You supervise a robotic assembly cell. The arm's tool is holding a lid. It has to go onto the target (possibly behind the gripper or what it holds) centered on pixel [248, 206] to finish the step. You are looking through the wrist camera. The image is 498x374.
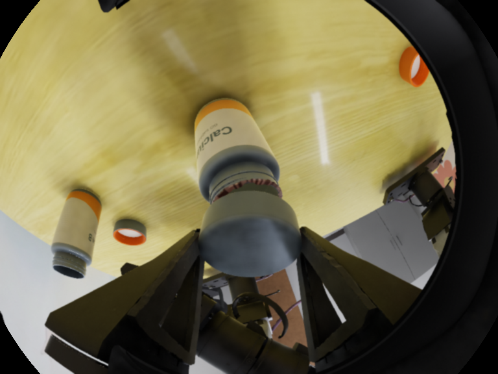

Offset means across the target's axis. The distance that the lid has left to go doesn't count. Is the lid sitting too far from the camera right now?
Yes
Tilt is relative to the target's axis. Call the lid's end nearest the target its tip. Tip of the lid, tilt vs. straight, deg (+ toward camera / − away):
-16°
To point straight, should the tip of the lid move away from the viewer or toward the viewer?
toward
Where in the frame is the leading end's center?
x=249, y=228
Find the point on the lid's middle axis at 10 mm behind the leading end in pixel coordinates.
x=250, y=243
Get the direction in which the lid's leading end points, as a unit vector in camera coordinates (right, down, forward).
[0.00, -0.58, 0.82]
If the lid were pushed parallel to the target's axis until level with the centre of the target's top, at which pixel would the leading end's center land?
x=244, y=211
